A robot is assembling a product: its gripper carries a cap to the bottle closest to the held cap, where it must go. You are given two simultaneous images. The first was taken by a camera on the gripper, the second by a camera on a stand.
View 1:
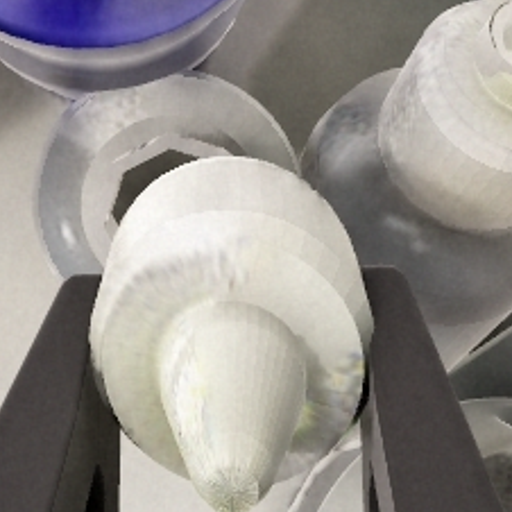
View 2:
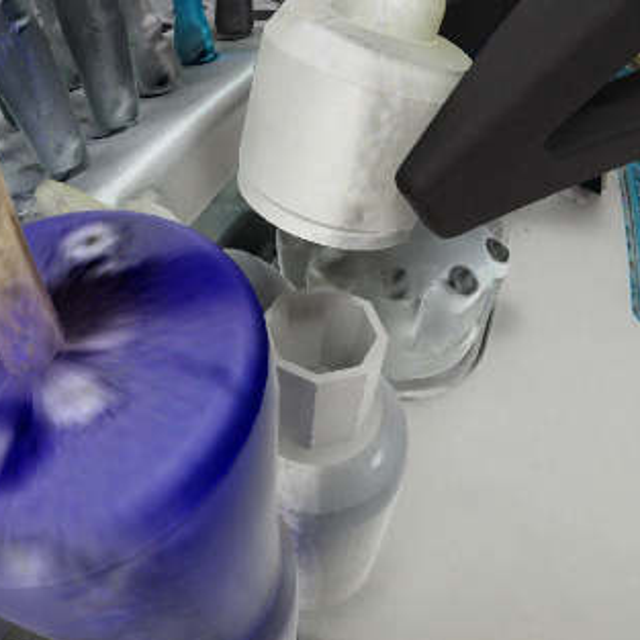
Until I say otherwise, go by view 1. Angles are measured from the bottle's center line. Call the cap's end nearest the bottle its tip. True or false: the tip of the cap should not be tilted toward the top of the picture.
True
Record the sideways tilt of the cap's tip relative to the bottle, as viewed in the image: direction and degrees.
Right, 4°
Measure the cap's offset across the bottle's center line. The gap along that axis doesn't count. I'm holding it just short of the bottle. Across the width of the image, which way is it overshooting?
To the right.
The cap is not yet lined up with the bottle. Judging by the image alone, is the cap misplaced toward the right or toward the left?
Toward the right
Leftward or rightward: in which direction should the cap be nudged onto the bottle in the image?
Leftward
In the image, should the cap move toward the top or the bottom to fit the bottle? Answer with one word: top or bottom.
top
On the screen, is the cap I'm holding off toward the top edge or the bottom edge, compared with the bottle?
bottom
